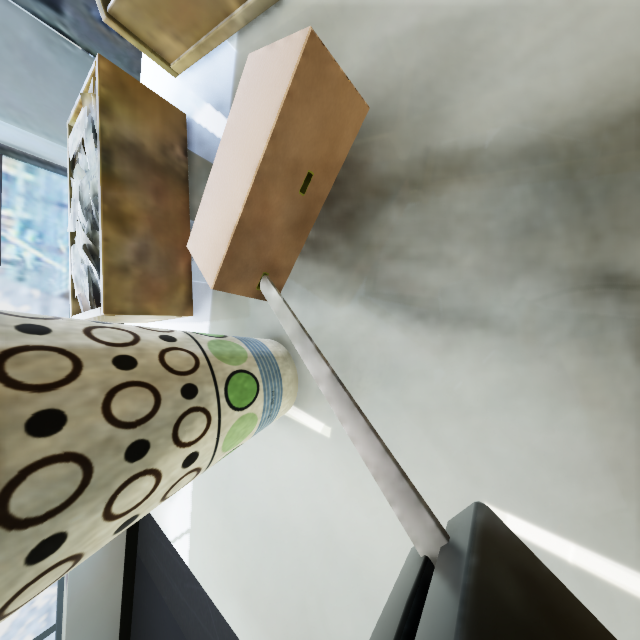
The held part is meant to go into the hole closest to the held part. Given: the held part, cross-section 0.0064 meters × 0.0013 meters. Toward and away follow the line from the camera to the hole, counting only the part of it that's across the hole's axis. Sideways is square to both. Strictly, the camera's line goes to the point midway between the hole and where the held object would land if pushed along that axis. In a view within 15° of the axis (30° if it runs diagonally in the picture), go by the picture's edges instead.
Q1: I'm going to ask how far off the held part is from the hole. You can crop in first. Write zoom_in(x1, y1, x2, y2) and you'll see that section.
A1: zoom_in(220, 230, 320, 330)
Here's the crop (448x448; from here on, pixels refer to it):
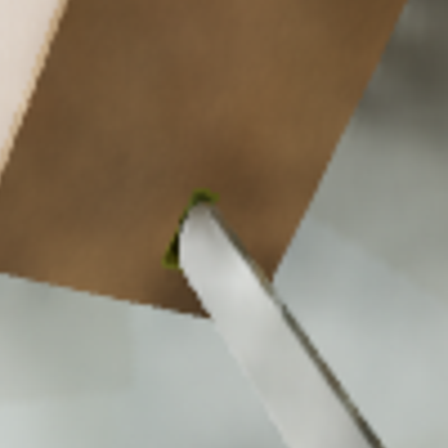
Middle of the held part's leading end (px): (190, 223)
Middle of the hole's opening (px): (189, 230)
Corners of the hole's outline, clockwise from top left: (194, 191), (215, 198), (184, 266), (163, 261)
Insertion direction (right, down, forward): [-0.55, -0.54, 0.64]
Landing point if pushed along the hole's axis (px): (162, 193)
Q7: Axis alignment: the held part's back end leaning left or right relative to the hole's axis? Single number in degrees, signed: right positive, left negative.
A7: -5.4
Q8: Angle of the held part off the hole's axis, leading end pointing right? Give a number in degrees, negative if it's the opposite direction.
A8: +5.4
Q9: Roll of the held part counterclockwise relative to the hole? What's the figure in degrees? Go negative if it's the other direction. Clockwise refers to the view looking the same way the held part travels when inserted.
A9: +5.1
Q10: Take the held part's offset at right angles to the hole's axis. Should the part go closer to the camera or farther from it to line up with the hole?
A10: Farther
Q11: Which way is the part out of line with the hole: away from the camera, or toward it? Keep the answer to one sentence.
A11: It is out of line toward the camera.
